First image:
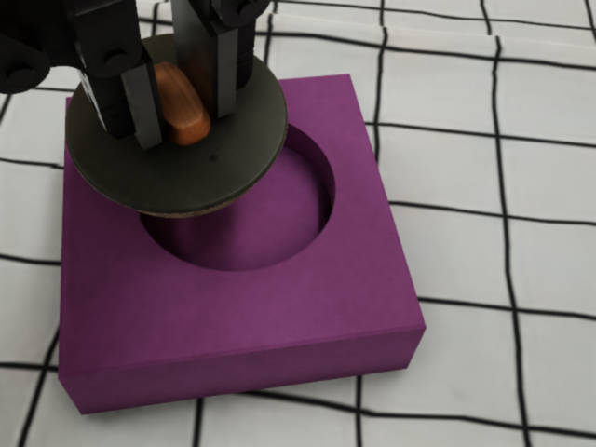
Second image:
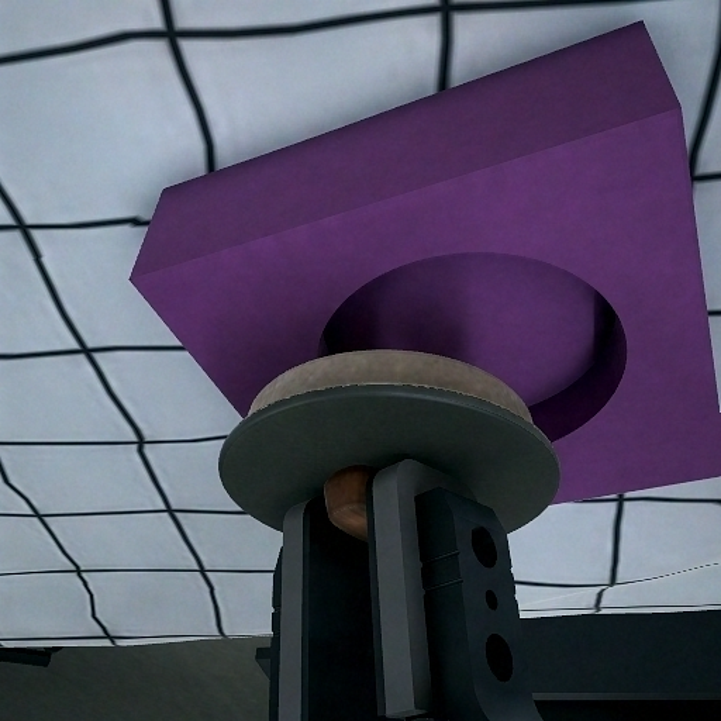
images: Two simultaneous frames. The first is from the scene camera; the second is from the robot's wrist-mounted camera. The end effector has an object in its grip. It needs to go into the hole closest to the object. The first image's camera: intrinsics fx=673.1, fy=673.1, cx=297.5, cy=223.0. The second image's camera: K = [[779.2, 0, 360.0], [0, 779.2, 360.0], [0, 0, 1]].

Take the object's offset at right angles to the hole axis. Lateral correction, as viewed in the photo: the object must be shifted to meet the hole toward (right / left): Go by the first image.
Right
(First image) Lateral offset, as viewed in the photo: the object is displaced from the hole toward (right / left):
Left
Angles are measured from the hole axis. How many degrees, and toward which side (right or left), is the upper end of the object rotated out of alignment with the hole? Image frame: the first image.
2.1° to the left
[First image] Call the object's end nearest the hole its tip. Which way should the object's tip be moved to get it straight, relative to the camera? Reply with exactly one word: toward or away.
toward
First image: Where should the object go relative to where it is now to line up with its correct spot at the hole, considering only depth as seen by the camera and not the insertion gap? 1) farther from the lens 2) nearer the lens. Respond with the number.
2
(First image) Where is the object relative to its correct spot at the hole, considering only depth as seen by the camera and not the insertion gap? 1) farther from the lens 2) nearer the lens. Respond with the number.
1
